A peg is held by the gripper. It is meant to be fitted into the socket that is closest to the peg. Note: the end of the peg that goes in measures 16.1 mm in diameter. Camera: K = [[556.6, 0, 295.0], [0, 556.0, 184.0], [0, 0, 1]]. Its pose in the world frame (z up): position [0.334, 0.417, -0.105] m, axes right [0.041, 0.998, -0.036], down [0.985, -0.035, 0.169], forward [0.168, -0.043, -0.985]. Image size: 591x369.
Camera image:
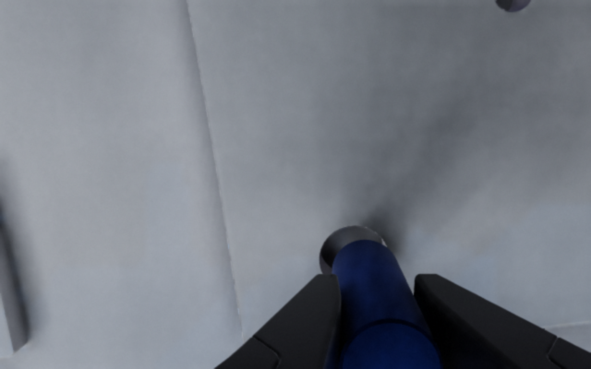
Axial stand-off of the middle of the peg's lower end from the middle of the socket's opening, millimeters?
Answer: 5.7 mm
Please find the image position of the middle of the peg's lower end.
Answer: (365, 270)
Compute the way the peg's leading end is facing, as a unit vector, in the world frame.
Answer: [0.02, 0.00, -1.00]
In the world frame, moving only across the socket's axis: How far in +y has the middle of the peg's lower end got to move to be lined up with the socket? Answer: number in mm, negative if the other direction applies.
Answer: -2.3
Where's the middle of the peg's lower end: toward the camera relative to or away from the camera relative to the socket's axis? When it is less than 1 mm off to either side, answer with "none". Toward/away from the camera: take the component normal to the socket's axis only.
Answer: away
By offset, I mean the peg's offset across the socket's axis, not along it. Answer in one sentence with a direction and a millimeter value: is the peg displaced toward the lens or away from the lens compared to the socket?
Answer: It is displaced 1.6 mm away from the lens.
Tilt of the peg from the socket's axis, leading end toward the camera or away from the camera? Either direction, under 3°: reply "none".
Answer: none
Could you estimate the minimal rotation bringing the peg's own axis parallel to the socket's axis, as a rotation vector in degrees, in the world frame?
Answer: [0, 1, 0]
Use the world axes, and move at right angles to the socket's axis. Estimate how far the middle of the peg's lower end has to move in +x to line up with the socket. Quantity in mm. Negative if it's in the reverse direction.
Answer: -1.1
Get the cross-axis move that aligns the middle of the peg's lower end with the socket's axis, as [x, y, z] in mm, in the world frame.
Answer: [-1.1, -2.3, 0.0]
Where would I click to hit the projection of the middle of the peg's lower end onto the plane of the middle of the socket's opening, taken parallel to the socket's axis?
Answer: (363, 263)
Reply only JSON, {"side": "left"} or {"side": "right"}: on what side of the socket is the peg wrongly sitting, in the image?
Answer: {"side": "right"}
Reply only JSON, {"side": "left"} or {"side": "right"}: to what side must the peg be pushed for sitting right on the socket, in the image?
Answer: {"side": "left"}
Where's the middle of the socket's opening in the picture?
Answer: (353, 259)
